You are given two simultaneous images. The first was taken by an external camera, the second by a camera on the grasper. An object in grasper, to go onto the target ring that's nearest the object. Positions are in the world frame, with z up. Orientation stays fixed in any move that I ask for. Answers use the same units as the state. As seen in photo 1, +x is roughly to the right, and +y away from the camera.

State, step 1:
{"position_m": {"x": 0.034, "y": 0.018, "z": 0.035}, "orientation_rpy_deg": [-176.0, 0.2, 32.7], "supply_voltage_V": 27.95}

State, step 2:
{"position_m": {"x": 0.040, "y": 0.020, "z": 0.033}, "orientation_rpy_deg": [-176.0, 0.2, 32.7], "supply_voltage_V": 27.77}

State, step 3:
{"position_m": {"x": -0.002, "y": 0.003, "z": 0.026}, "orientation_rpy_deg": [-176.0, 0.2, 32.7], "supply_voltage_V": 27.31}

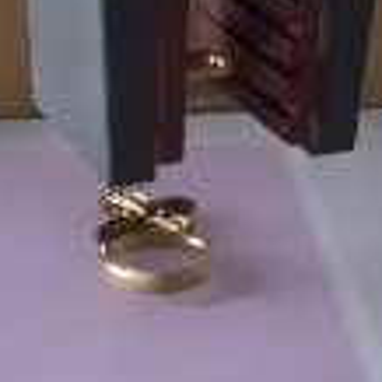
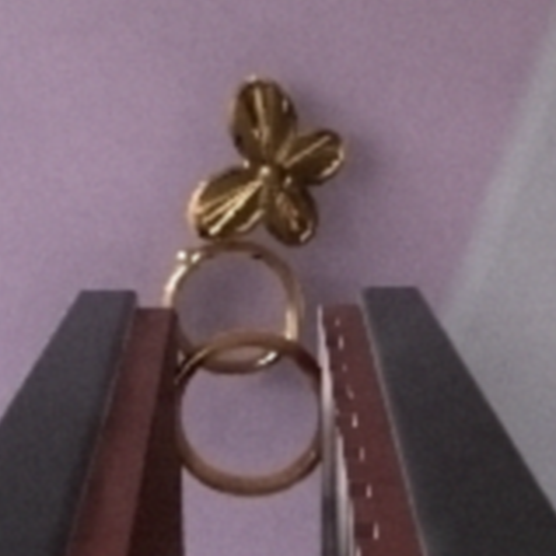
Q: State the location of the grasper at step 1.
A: {"x": 0.034, "y": 0.018, "z": 0.035}
